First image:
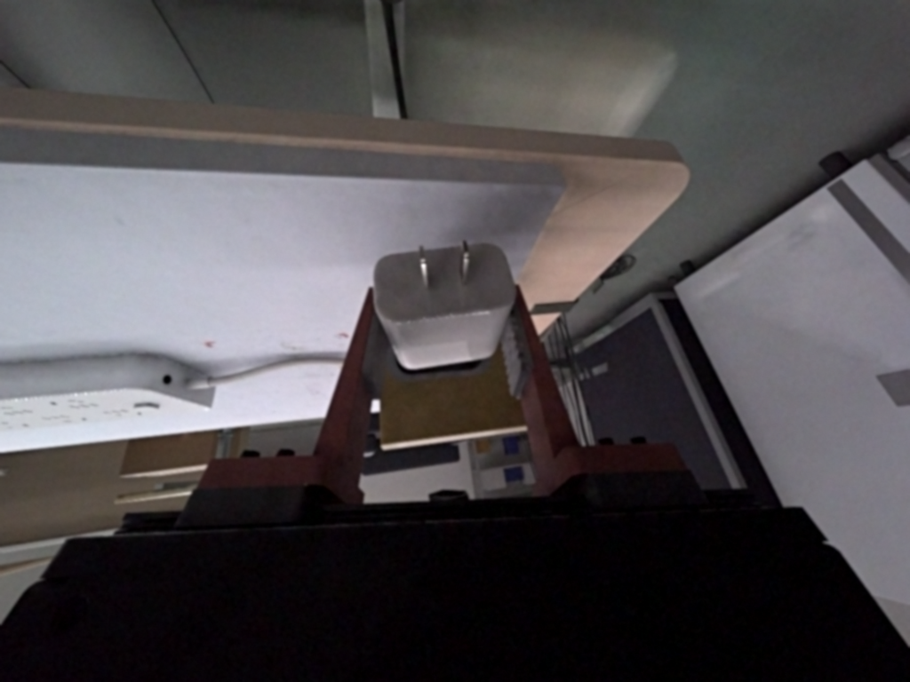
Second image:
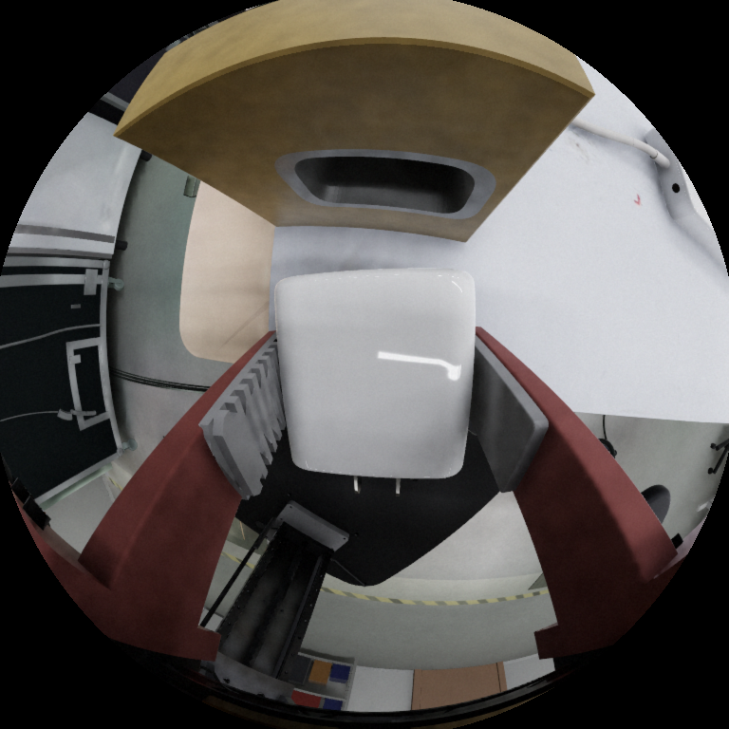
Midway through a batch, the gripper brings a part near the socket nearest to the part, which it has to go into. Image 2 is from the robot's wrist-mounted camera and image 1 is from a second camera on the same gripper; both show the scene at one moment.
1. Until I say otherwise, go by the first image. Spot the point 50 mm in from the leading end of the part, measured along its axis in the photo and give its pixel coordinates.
(443, 276)
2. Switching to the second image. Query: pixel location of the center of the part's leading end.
(374, 276)
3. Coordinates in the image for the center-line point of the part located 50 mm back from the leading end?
(378, 454)
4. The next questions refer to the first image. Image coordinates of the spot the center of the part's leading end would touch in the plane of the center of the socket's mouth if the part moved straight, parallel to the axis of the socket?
(437, 359)
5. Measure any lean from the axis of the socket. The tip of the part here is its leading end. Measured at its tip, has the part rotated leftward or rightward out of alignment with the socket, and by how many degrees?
Rightward, 9°
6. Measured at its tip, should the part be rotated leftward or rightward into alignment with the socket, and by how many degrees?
Leftward, 9°
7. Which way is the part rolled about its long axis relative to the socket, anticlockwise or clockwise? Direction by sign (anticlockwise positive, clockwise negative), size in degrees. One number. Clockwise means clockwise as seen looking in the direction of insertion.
1
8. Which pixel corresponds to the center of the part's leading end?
(445, 338)
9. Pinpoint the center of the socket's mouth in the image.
(438, 346)
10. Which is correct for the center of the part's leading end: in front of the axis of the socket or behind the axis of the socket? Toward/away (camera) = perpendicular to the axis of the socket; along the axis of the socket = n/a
In front
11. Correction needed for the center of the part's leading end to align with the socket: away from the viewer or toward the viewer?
Away
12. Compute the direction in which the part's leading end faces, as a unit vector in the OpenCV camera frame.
[-0.02, 0.41, 0.91]
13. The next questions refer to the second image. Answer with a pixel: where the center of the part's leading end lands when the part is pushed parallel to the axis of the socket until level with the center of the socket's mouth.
(388, 173)
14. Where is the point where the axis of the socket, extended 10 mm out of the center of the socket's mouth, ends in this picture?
(380, 213)
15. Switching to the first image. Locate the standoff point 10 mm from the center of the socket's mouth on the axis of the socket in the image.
(441, 339)
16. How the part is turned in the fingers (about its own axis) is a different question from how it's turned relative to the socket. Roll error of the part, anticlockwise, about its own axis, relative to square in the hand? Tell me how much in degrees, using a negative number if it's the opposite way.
8
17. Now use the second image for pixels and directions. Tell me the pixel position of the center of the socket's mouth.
(384, 185)
